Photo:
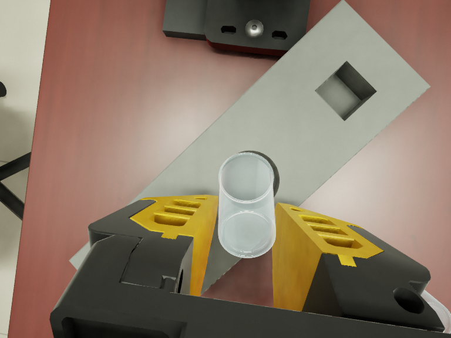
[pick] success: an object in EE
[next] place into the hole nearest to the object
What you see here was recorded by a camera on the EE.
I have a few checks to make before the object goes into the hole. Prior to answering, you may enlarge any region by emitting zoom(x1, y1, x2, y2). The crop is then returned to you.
zoom(180, 100, 340, 260)
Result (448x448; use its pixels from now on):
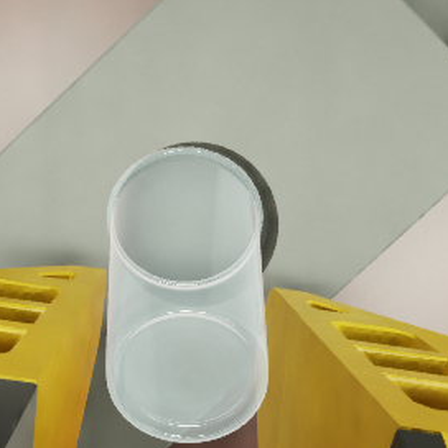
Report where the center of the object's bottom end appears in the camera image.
(184, 218)
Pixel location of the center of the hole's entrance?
(194, 224)
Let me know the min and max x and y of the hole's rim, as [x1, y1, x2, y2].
[112, 142, 278, 306]
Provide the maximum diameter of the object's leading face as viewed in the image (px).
155 px
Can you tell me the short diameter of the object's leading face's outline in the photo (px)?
139 px
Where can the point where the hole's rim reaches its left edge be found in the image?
(112, 224)
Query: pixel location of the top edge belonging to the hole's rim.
(194, 141)
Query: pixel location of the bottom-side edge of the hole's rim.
(194, 307)
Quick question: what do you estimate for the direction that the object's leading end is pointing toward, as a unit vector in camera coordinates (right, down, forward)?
[0.06, -0.39, 0.92]
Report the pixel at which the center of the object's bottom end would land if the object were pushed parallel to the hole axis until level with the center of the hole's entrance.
(184, 217)
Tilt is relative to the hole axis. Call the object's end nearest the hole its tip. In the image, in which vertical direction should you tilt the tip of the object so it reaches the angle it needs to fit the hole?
Down
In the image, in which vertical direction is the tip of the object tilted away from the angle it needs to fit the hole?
Up
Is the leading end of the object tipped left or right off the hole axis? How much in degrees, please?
Left, 1°
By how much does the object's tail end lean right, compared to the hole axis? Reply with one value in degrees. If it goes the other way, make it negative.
+1
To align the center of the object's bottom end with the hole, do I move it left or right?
Right
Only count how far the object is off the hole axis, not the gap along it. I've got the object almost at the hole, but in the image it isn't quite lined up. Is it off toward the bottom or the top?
top
